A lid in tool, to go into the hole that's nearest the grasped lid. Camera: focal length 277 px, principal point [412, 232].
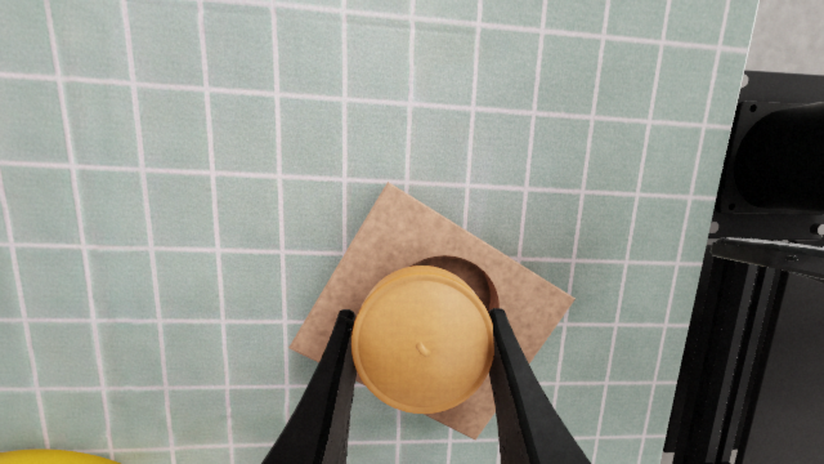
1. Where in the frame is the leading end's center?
[421, 328]
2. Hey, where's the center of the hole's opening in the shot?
[442, 312]
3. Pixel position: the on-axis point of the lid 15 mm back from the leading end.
[422, 342]
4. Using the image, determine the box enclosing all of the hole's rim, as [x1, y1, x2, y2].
[384, 255, 499, 365]
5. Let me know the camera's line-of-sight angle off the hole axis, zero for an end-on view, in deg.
27
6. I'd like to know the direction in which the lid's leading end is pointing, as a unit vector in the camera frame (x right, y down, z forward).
[0.00, -0.06, 1.00]
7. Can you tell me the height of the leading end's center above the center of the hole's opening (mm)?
14.6
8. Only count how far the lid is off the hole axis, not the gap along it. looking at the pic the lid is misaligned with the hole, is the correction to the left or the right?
to the right
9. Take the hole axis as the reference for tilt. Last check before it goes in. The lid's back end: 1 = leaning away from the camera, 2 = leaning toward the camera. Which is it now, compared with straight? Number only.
2
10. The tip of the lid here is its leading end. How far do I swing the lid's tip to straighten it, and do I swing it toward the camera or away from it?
7°, toward the camera
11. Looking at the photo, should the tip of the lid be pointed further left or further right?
It should be pointed further left.
